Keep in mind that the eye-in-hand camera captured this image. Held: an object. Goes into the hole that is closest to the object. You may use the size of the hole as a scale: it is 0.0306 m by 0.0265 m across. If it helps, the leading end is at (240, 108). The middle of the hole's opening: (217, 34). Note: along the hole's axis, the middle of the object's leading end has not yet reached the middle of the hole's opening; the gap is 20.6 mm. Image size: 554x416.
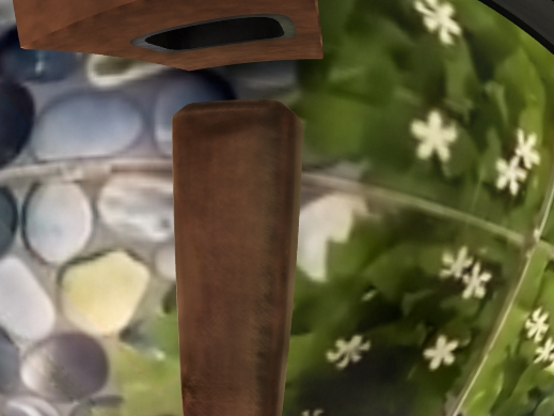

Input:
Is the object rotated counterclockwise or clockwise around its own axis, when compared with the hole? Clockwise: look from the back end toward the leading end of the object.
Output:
counterclockwise
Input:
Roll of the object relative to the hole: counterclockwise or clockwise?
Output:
counterclockwise
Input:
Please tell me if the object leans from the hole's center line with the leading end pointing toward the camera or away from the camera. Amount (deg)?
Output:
away, 9°
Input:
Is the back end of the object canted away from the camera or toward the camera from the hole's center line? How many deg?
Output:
toward, 9°
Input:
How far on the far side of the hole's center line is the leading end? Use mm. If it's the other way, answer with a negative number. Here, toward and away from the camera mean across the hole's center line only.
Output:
+1.6
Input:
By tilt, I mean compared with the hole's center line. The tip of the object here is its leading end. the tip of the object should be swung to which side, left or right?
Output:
left
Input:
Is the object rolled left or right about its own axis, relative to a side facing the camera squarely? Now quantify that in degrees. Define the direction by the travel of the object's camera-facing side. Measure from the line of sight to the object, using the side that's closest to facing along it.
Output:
left, 15°
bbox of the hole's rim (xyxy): [144, 17, 284, 49]
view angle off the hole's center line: 77°
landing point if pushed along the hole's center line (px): (230, 34)
